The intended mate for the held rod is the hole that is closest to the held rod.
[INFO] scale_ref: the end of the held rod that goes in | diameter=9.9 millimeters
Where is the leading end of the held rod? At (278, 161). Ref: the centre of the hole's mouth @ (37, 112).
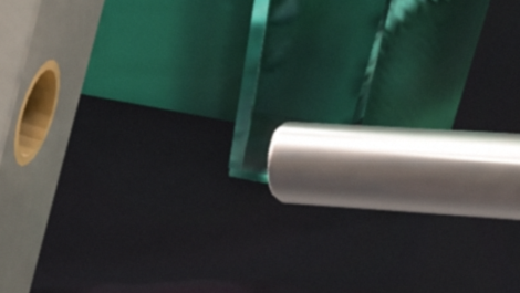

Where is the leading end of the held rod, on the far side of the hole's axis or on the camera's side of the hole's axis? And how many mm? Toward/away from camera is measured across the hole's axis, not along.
camera's side, 0.5 mm
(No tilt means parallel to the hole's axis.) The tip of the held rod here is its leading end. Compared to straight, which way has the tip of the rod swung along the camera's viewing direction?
Away from the camera
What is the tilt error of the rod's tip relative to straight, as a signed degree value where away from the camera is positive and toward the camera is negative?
+13°
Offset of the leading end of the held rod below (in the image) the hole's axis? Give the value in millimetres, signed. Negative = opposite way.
-2.9
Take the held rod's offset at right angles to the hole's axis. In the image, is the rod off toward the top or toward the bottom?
Top
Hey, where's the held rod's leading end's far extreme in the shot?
(291, 163)
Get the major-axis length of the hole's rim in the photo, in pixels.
92 px
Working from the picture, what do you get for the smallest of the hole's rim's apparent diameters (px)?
28 px
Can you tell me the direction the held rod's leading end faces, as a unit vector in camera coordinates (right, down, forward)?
[-0.95, -0.06, 0.29]
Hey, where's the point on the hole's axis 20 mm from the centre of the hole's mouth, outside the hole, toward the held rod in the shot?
(188, 158)
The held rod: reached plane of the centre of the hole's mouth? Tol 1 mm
no
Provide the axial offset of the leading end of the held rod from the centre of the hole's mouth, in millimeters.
30.9 mm
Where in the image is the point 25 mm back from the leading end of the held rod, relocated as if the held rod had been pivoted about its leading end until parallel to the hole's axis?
(474, 221)
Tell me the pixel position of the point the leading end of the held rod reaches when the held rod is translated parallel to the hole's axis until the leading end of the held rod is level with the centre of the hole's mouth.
(43, 90)
